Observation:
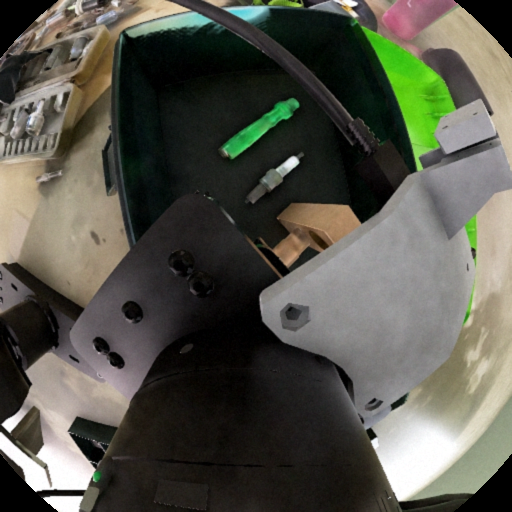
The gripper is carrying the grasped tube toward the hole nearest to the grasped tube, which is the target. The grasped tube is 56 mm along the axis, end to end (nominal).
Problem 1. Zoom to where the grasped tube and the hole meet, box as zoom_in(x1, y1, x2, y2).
zoom_in(240, 190, 340, 290)
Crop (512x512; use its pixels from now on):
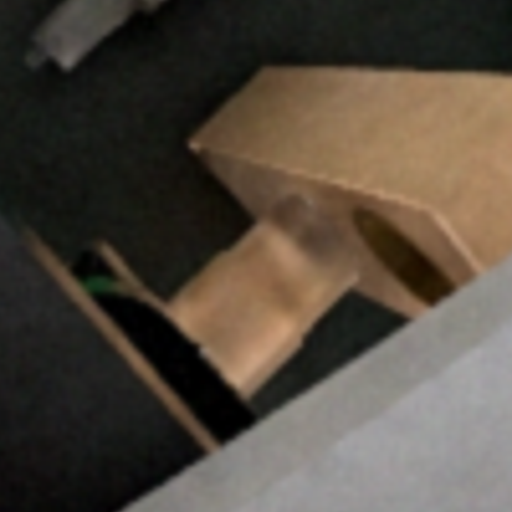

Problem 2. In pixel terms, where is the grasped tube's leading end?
(326, 230)

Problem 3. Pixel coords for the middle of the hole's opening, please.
(414, 271)

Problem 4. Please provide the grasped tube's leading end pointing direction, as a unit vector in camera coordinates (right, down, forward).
[0.71, -0.70, -0.03]

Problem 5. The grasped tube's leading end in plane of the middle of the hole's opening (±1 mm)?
no

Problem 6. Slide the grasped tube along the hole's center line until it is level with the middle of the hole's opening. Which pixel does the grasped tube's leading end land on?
(345, 212)

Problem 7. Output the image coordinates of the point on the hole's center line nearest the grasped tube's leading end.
(395, 291)

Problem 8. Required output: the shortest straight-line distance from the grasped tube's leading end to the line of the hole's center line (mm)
12.4
